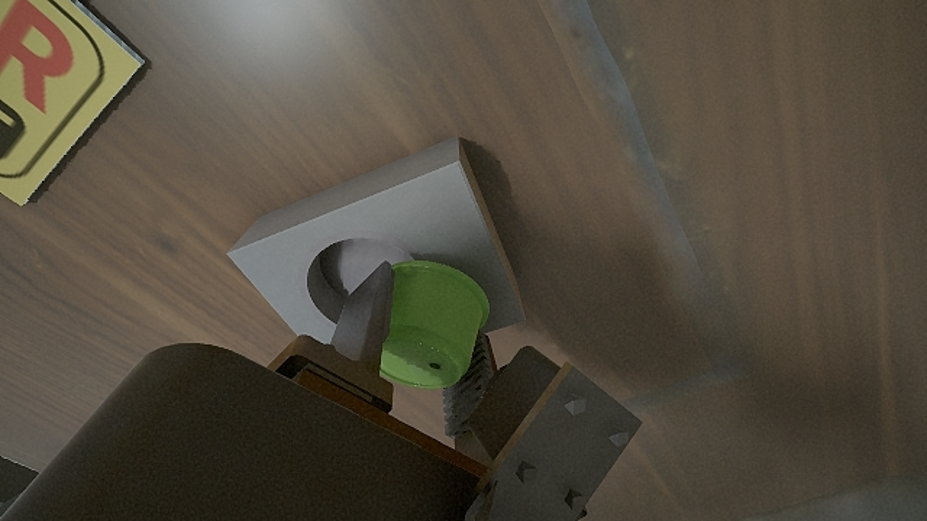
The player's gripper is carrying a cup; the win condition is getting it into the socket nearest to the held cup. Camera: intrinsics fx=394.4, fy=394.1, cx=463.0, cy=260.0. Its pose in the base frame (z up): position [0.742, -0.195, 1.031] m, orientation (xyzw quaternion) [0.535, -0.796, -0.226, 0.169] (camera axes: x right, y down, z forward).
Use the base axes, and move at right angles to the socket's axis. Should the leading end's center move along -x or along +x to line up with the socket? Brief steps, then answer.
Move right ≈ -27.5 mm, along [-0.57, -0.82, 0.00]
Move farther from the camera ≈ 5.8 mm, along [-0.82, 0.57, 0.00]
x: -27.5 × -0.57 + 5.8 × -0.82 = 10.9 mm
Final answer: +x

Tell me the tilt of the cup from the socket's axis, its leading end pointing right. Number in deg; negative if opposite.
8

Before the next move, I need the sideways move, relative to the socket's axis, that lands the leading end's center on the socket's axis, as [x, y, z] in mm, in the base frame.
[10.8, 26.0, 0.0]

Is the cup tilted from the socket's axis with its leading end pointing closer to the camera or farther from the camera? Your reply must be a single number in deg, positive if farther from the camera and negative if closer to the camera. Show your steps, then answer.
Leading end at (431, 300)
30 mm back along its center line: (413, 362)
If it were straight, that would be at (428, 352)
The difference has a component of 15.3 px farther from the camera
At about 1.92 px/mm, that's 15.3 / 1.92 = 8.0 mm
Its tail end leans asin(8.0 / 30) = 15° that way, so its leading end points closer to the camera
Final answer: -15

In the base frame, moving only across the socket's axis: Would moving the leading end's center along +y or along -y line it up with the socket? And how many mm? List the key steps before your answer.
Move right ≈ -27.5 mm, along [-0.57, -0.82, 0.00]
Move farther from the camera ≈ 5.8 mm, along [-0.82, 0.57, 0.00]
y: -27.5 × -0.82 + 5.8 × 0.57 = 25.9 mm
Final answer: 25.9 mm +y

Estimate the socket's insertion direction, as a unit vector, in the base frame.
[0.00, 0.00, -1.00]

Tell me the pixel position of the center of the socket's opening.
(368, 289)

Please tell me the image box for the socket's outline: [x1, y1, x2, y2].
[307, 238, 428, 333]

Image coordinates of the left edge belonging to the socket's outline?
(306, 280)

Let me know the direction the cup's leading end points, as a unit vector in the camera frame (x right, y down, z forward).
[0.17, -0.71, 0.68]

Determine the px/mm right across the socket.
2.3

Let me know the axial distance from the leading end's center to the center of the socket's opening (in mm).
7.7

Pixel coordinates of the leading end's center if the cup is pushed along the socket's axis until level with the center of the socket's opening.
(432, 289)
